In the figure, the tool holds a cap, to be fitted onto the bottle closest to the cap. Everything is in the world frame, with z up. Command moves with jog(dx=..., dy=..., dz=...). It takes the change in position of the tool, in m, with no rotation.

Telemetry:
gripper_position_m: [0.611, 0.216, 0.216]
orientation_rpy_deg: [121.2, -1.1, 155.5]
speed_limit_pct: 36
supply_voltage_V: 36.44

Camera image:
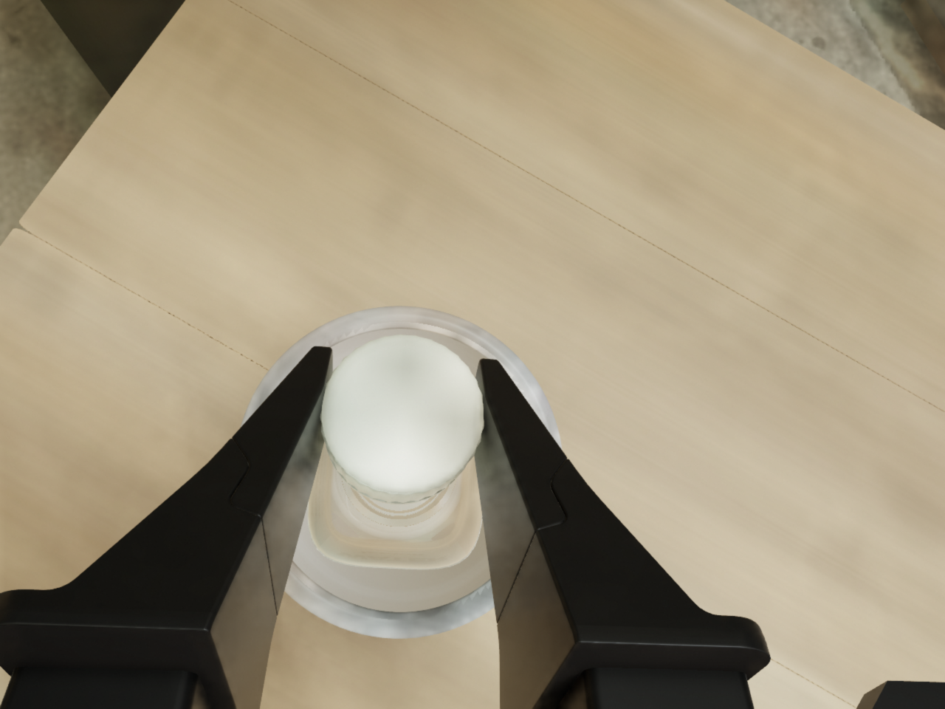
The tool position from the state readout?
[0.611, 0.216, 0.216]
